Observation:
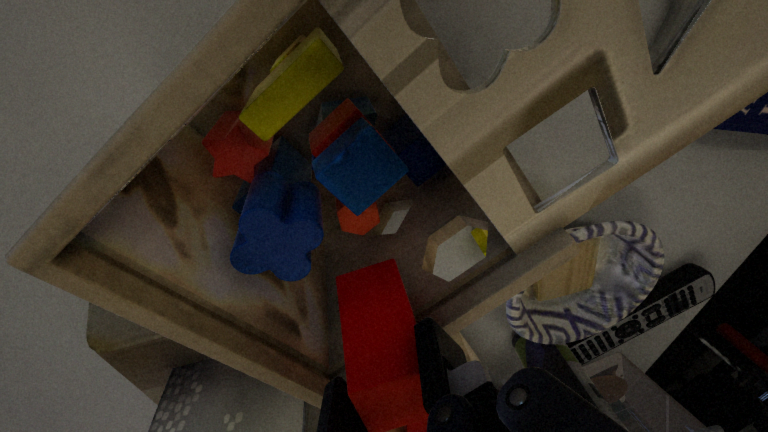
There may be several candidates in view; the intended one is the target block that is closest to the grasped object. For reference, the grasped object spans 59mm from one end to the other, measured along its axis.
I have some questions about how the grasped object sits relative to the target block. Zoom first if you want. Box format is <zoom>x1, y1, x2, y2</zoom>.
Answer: <zoom>230, 72, 590, 432</zoom>
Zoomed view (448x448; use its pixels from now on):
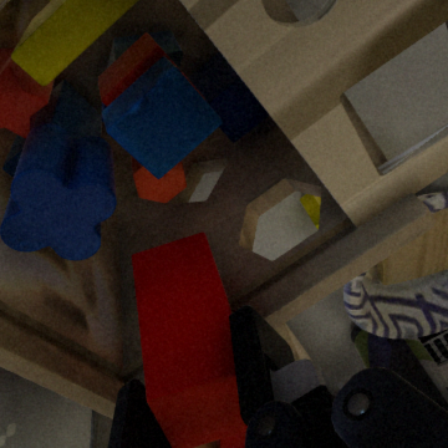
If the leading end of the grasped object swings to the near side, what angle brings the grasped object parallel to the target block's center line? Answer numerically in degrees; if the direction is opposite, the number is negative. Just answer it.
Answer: 0.6
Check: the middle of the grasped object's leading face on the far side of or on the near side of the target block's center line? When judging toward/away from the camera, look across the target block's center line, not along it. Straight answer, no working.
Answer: far side
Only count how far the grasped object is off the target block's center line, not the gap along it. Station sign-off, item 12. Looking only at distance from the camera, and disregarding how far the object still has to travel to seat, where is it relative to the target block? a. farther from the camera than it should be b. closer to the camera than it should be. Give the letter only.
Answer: a
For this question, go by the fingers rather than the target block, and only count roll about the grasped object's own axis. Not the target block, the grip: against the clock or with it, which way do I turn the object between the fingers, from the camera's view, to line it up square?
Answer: against
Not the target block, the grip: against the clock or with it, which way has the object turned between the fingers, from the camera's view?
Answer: with
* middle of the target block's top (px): (160,181)
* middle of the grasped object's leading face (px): (177,268)
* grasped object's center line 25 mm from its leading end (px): (187,319)
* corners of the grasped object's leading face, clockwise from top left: (129,252), (204,230), (219,283), (152,304)
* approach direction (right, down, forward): [-0.17, -0.53, 0.83]
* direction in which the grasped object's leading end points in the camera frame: [-0.18, -0.52, 0.84]
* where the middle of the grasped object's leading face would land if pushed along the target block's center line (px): (162,194)
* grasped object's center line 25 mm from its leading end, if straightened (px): (187,319)
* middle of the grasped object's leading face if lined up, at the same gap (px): (175,253)
